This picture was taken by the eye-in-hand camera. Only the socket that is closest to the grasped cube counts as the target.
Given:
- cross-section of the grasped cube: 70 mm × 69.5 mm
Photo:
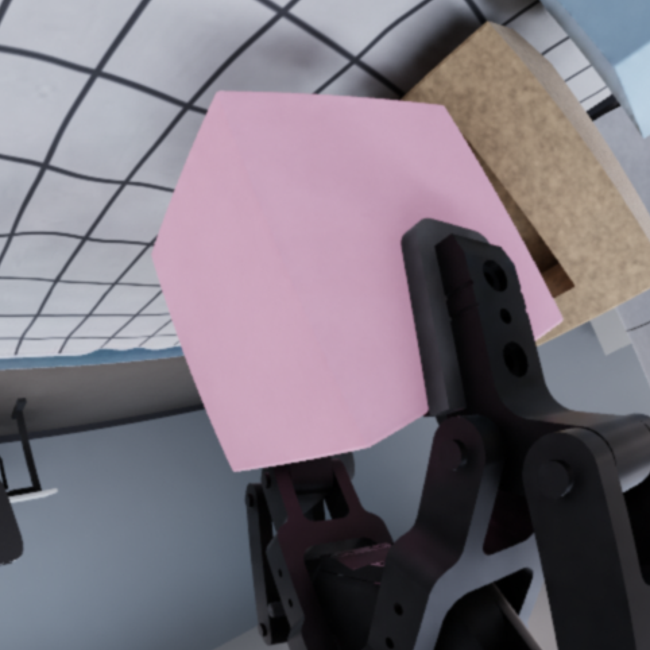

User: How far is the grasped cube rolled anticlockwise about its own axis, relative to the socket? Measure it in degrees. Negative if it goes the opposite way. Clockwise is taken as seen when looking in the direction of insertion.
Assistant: 1

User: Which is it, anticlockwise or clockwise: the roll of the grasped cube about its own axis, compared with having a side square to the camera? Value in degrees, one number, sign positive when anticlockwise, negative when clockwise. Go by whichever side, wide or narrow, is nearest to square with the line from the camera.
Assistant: 15

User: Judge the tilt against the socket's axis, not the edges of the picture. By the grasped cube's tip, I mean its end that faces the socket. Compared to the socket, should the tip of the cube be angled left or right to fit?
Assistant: Left.

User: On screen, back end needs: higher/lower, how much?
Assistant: Lower, 8°

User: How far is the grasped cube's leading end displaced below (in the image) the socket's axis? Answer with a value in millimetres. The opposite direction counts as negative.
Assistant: -11.1

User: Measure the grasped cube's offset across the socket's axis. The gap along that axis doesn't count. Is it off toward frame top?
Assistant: Yes

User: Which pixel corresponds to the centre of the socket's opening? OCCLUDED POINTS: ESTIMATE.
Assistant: [445, 257]

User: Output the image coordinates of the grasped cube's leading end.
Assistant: [424, 262]

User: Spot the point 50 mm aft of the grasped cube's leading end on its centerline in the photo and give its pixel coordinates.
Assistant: [291, 299]

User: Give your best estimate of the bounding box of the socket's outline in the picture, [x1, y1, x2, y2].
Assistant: [331, 126, 575, 359]

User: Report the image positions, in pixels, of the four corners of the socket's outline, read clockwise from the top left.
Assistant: [331, 232], [456, 126], [575, 286], [434, 359]

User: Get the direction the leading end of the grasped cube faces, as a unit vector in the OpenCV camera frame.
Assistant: [0.72, -0.17, 0.68]

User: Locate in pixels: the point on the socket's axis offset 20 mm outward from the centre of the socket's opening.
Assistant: [427, 281]

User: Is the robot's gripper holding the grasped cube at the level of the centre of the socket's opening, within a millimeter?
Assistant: no

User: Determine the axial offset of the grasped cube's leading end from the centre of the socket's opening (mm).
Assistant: 27.5 mm

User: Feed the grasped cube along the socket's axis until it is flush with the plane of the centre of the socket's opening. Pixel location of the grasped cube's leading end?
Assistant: [450, 230]

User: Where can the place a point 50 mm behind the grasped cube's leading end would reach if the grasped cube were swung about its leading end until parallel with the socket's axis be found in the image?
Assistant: [348, 351]
